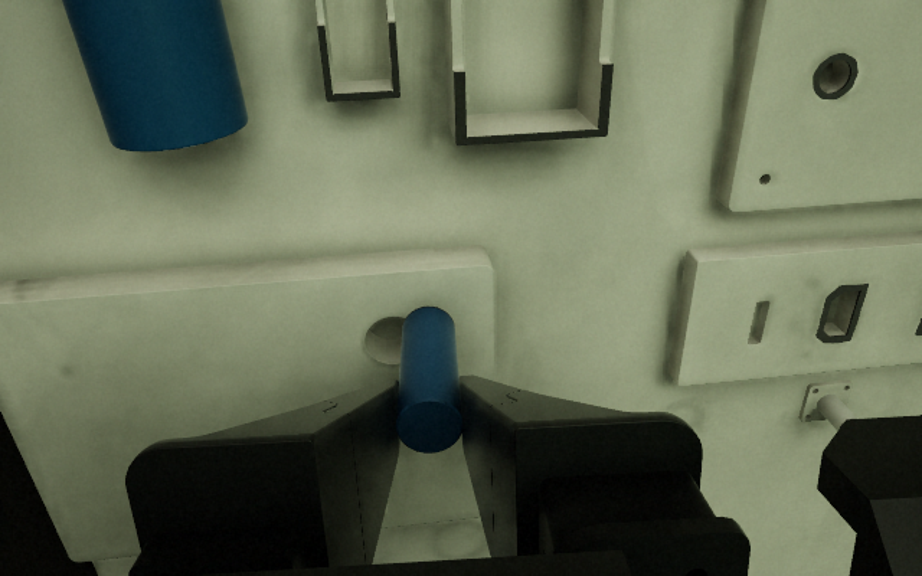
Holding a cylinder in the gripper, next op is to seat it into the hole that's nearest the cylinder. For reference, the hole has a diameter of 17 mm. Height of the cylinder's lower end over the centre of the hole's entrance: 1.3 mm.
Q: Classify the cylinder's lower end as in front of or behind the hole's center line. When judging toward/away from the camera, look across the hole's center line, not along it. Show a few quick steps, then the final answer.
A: Leading end at (428, 328), hole at (393, 341)
Gap along the axis ≈ 1.3 mm
Pushed straight in, it lands at (428, 326)
Its miss has a component of 10.7 px toward the viewer
Scale that way ≈ 2.73 px/mm
Offset = 10.7 / 2.73 = 3.9 mm
Answer: in front
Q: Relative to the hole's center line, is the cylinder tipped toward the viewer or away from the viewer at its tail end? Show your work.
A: If it were straight, the cylinder would be seen about 33° from end-on
It's seen about 28° from end-on
Its tail end leans 33 - 28 = 5° toward the viewer, so its leading end points away from the viewer
Answer: toward
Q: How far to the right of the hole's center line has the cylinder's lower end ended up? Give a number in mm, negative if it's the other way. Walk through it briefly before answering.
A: Leading end at (428, 328), hole at (393, 341)
Gap along the axis ≈ 1.3 mm
Pushed straight in, it lands at (428, 326)
Its miss has a component of 36.1 px to the right
Scale that way ≈ 3.28 px/mm
Offset = 36.1 / 3.28 = 11.0 mm
Answer: 11.0
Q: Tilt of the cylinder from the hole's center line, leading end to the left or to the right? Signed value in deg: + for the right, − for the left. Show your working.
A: Leading end at (428, 328)
30 mm back along its center line: (429, 382)
If it were straight, that would be at (437, 390)
The difference has a component of 7.5 px to the left
At about 3.79 px/mm, that's 7.5 / 3.79 = 2.0 mm
Its tail end leans asin(2.0 / 30) = 4° that way, so its leading end points to the right
Answer: 4
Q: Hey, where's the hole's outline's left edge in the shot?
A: (365, 343)
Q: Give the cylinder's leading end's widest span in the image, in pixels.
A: 53
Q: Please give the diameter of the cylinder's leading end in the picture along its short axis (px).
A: 46
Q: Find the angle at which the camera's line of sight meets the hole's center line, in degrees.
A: 34
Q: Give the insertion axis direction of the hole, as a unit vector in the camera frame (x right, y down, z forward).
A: [-0.12, -0.49, 0.86]
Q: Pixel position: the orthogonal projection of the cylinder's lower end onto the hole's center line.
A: (393, 343)
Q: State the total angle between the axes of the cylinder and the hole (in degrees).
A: 6
